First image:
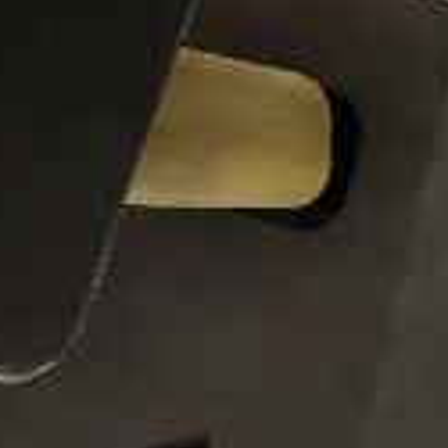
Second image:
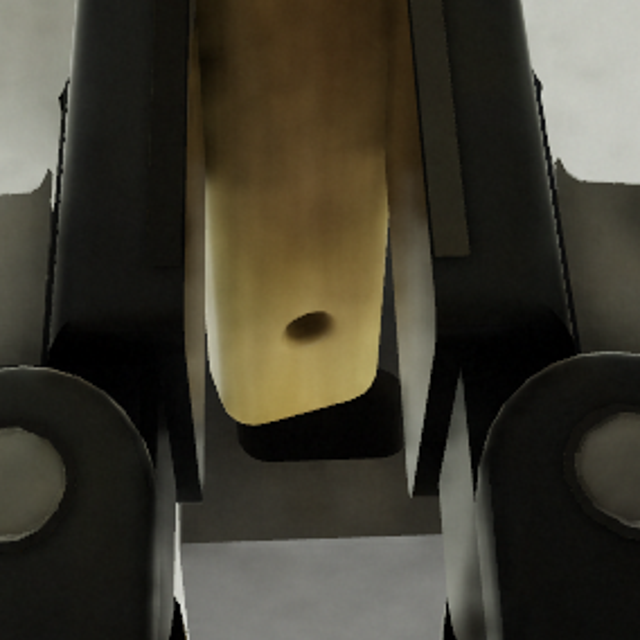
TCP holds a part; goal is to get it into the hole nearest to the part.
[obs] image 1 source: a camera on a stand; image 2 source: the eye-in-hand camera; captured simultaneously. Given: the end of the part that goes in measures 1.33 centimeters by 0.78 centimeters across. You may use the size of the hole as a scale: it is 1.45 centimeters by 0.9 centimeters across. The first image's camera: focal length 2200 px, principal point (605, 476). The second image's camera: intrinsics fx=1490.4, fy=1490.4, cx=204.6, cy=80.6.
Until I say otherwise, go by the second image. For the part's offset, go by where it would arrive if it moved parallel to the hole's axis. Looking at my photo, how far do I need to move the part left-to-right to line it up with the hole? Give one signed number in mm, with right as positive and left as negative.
+2.4 mm

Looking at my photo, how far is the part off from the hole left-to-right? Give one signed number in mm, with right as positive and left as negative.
-2.4 mm

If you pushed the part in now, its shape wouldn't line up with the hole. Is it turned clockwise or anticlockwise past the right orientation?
It's turned anticlockwise past it.
